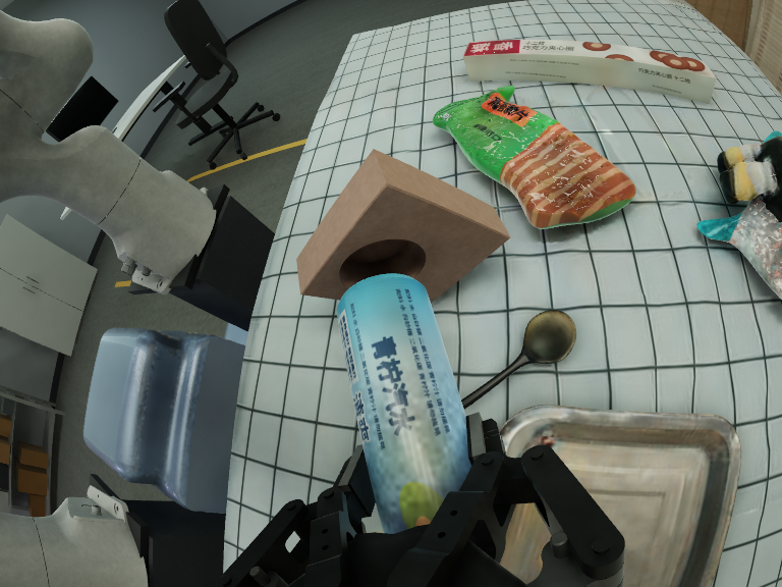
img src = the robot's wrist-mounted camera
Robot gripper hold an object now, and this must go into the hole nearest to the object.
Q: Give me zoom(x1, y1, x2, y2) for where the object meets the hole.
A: zoom(180, 150, 610, 580)
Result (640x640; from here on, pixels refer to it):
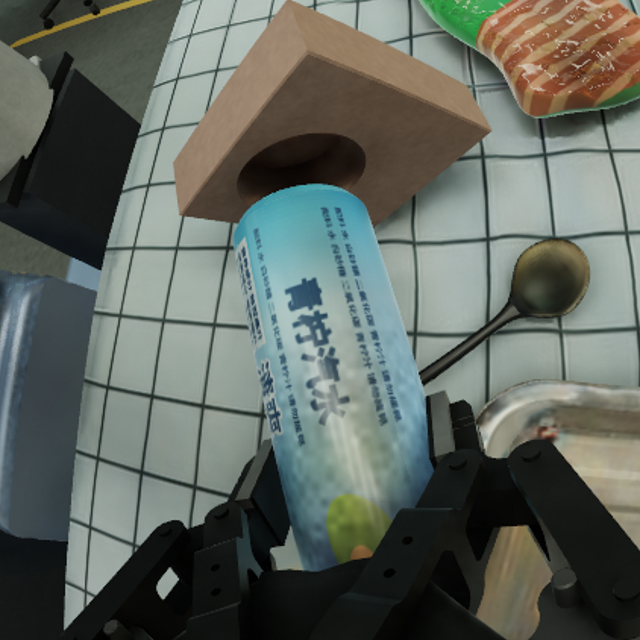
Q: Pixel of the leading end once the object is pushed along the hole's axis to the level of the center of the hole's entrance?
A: (288, 181)
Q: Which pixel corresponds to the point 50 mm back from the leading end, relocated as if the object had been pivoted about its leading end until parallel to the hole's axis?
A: (330, 338)
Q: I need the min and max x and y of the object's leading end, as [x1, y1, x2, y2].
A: [237, 182, 357, 248]
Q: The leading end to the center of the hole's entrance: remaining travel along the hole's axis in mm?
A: 18.1 mm
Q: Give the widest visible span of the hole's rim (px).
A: 133 px
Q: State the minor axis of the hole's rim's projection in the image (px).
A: 74 px
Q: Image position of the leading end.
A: (298, 218)
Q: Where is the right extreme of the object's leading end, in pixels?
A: (357, 202)
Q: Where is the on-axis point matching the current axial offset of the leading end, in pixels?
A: (313, 214)
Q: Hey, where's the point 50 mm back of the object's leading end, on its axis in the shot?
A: (328, 338)
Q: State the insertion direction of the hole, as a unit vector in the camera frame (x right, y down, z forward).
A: [-0.24, -0.84, 0.49]
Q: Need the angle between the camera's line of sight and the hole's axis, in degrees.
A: 56°
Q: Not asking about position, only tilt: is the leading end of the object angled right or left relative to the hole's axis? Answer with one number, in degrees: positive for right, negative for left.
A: 1
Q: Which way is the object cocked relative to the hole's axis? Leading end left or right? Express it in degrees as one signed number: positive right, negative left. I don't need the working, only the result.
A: 1
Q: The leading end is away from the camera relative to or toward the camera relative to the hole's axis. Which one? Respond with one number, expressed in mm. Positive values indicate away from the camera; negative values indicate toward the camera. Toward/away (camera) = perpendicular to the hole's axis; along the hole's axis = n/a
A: 0.1
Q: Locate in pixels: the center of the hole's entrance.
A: (302, 177)
